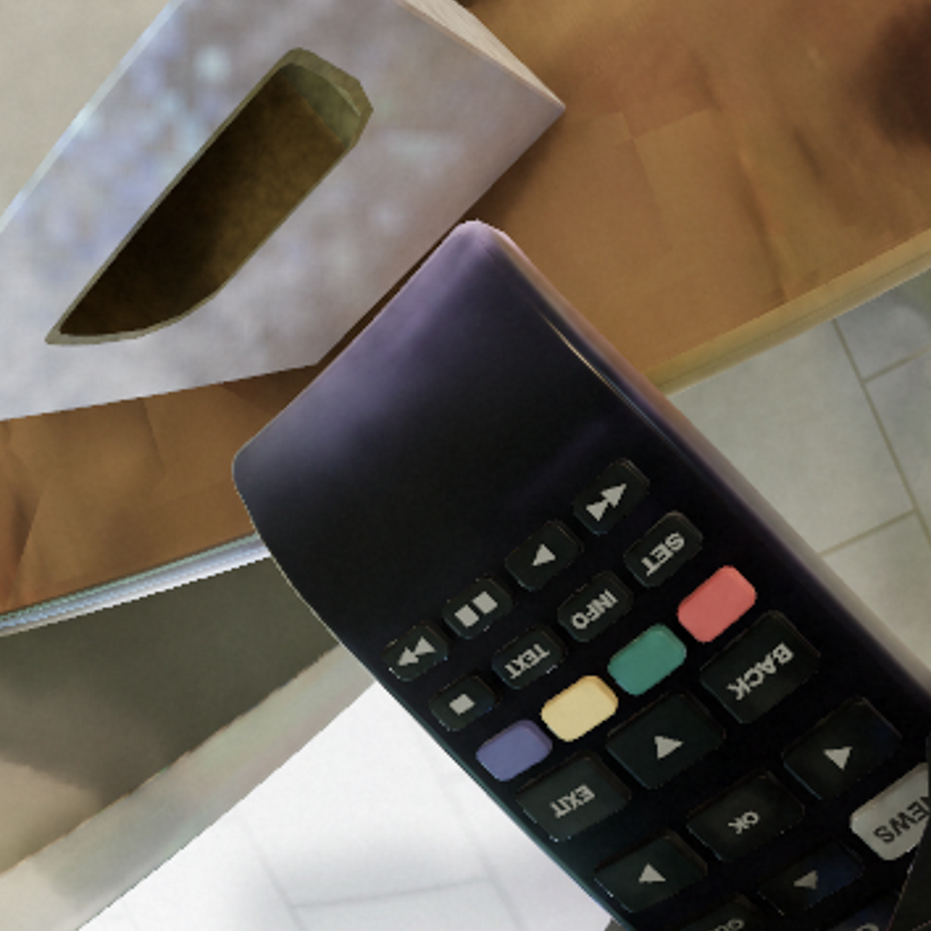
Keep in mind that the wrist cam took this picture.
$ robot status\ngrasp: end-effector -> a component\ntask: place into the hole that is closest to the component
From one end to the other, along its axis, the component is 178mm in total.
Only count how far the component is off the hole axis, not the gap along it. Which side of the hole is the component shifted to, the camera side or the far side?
The far side, 2 mm.
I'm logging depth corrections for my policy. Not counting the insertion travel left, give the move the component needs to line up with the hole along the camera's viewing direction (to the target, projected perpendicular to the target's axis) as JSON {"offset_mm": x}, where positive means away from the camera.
{"offset_mm": -2}
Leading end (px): (359, 339)
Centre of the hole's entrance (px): (223, 216)
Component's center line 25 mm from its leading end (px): (500, 501)
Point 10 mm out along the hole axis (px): (271, 277)
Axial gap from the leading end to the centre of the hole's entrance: 2.2 cm
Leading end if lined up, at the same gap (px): (334, 354)
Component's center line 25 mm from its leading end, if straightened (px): (500, 501)
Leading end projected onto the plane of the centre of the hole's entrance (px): (249, 204)
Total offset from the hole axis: 0.4 cm
